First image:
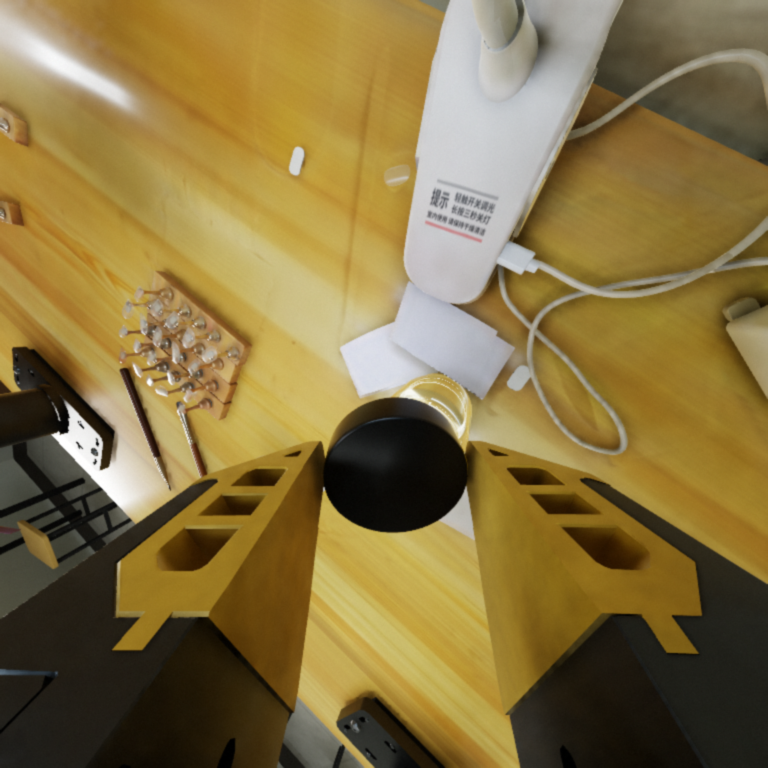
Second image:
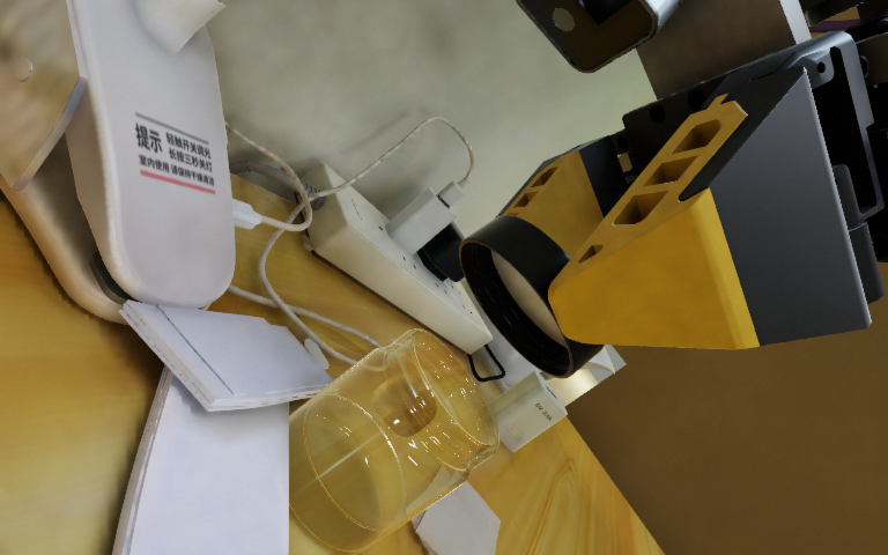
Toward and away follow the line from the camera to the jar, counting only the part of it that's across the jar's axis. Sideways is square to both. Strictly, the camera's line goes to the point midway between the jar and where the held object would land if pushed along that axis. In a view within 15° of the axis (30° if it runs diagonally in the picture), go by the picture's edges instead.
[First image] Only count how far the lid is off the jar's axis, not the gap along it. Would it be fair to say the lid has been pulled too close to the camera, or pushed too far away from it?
pulled
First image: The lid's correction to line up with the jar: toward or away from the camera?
Away
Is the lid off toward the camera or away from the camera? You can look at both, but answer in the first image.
toward the camera
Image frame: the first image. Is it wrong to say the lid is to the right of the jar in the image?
Yes
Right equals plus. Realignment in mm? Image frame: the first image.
4.7 mm
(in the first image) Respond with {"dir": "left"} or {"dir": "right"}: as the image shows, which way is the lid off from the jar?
{"dir": "left"}
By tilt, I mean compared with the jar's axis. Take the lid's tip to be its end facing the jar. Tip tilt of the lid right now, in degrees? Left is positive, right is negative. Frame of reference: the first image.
+24°
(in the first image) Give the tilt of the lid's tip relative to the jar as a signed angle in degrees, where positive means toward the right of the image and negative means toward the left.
-24°
